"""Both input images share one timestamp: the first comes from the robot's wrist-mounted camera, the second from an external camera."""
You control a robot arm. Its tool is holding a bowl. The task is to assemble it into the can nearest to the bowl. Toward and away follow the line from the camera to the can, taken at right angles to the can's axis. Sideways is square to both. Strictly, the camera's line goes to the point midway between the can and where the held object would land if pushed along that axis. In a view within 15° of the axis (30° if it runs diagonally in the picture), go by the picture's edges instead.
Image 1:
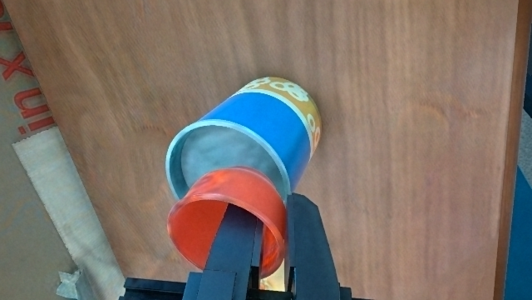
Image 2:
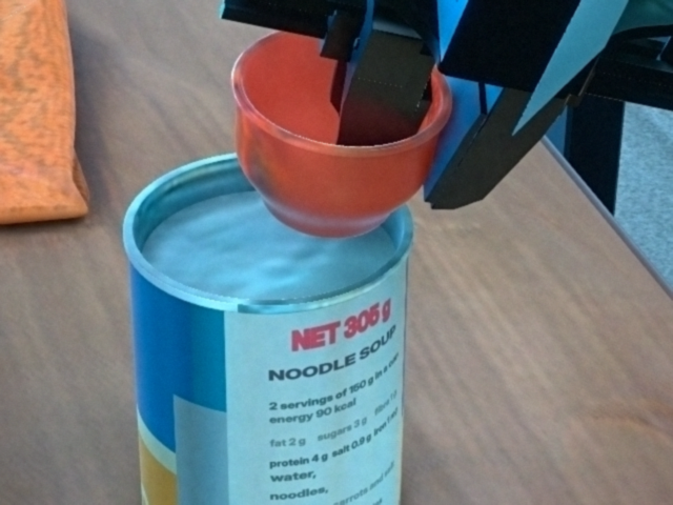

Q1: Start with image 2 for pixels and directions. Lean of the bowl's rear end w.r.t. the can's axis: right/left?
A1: Right

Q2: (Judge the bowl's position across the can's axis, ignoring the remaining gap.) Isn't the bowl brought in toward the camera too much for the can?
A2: No

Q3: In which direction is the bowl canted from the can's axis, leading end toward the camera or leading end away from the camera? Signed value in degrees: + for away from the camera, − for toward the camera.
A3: 6.7

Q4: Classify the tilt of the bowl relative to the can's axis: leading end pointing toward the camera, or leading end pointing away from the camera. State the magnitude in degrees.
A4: Away, 6.7°

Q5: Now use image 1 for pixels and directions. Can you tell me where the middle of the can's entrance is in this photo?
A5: (224, 184)

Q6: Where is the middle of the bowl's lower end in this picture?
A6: (246, 189)

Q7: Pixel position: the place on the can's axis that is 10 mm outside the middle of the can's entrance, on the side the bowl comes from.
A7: (214, 195)

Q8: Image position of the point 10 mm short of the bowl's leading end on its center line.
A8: (240, 204)

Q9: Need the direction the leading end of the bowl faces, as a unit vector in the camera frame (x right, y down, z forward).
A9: [0.24, -0.55, 0.80]

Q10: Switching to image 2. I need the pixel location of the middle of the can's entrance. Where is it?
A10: (268, 222)

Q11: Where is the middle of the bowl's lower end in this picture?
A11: (325, 202)

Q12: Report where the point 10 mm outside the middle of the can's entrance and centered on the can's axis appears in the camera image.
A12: (268, 183)

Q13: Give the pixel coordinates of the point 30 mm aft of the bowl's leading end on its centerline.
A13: (341, 91)

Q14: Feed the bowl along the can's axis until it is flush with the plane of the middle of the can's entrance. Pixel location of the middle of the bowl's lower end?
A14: (325, 214)

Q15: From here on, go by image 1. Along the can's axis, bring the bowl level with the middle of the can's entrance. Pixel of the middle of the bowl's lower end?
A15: (249, 185)

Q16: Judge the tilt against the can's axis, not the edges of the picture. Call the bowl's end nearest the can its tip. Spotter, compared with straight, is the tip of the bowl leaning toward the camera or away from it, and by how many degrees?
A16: Toward the camera, 3.2°

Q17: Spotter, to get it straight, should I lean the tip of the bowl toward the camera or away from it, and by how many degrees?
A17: Away from the camera, 3.2°
